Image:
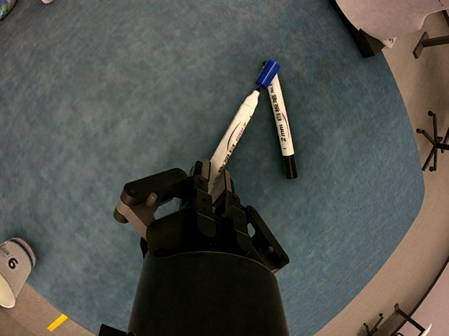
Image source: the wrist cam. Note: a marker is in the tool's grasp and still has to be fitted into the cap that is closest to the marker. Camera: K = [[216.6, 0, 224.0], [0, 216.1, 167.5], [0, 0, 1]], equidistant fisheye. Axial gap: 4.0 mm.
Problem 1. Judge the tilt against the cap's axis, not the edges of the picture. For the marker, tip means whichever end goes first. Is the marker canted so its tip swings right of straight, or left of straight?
Left
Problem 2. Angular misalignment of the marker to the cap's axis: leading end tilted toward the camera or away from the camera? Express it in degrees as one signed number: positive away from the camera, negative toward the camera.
12
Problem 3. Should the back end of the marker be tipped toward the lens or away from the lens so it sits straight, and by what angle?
Away from the lens, 12°
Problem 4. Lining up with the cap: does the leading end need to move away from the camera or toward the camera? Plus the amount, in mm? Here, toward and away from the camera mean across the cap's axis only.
Can't tell exactly from this view: probably between 12.0 mm toward and 7.0 mm away. A closer look or another angle would help.
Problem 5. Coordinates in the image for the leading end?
[259, 87]
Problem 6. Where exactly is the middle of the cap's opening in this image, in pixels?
[260, 85]
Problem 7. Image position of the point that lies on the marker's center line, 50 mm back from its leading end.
[237, 126]
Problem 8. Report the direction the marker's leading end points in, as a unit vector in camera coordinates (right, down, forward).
[0.48, -0.88, 0.06]
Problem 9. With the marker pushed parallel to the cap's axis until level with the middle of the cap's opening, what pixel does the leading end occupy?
[260, 85]
